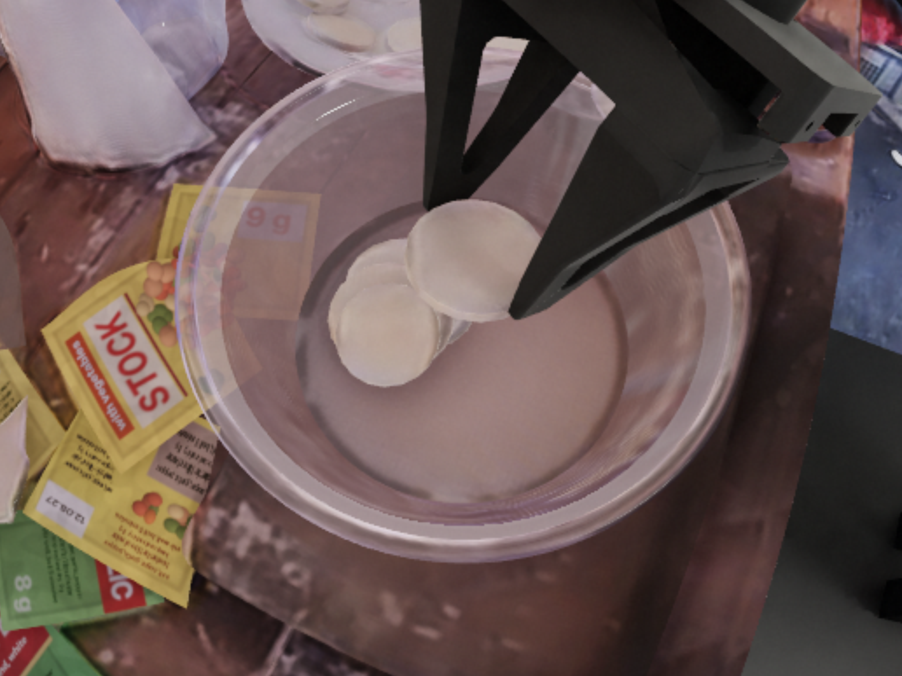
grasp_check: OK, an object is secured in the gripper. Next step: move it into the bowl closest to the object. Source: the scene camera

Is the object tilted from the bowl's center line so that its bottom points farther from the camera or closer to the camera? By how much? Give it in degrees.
6° closer
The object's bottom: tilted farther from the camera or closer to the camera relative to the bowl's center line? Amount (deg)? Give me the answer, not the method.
6° closer
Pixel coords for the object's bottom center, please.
x=474, y=262
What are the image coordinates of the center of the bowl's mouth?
x=463, y=251
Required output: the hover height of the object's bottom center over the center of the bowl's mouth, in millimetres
5.4
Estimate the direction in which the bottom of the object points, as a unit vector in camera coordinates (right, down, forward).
[-0.23, 0.65, 0.73]
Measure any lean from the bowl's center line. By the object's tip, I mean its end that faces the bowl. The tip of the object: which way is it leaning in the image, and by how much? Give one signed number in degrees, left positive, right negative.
7°
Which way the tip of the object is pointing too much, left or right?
It points too much to the left.
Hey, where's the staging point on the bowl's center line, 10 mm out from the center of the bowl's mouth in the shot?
x=464, y=233
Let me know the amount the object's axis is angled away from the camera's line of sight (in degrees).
35
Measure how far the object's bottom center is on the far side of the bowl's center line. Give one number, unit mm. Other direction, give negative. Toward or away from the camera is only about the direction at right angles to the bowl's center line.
-6.8
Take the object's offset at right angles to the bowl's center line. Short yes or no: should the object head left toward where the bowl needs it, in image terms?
Yes
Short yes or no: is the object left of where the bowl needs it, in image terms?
No
